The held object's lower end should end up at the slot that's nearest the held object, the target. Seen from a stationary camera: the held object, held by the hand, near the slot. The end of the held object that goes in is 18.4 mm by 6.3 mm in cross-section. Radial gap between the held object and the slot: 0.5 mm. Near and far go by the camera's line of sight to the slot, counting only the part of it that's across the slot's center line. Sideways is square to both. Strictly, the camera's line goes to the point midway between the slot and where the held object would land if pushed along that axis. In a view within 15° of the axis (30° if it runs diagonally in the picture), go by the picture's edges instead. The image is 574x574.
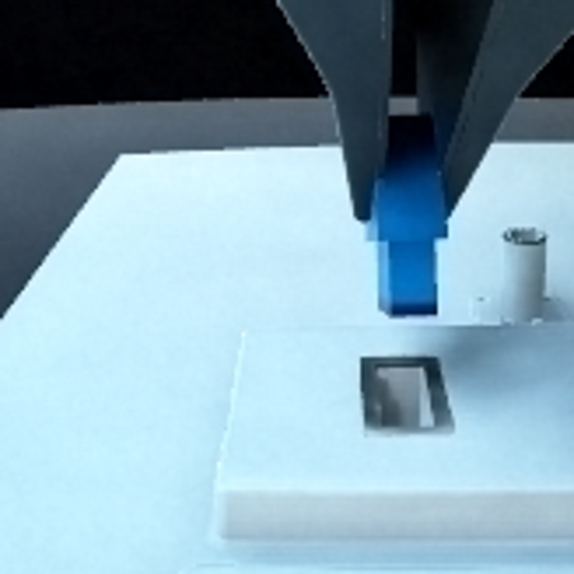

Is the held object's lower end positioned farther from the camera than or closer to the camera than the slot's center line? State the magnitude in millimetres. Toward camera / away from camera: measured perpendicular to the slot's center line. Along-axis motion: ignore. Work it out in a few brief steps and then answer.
Bottom at (406, 312), slot at (403, 392)
Gap along the axis ≈ 11.3 mm
Pushed straight in, it lands at (404, 385)
Its miss has a component of 6.7 px farther from the camera
Scale that way ≈ 3.2 px/mm
Offset = 6.7 / 3.2 = 2.1 mm
Answer: Farther, 2.1 mm
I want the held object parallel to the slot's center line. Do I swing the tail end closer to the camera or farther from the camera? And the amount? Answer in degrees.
Closer, 19°
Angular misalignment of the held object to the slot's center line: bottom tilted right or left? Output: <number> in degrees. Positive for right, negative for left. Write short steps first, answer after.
Bottom at (406, 312)
20 mm back along its center line: (400, 166)
If it were straight, that would be at (405, 171)
The difference has a component of 4.7 px left
At about 7.3 px/mm, that's 4.7 / 7.3 = 0.6 mm
Its tail end leans asin(0.6 / 20) = 2° that way, so its bottom points right
Answer: 2
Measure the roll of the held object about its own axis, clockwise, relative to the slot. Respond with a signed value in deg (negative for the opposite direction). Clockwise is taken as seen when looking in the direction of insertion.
-3
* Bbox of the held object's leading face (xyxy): [377, 308, 437, 317]
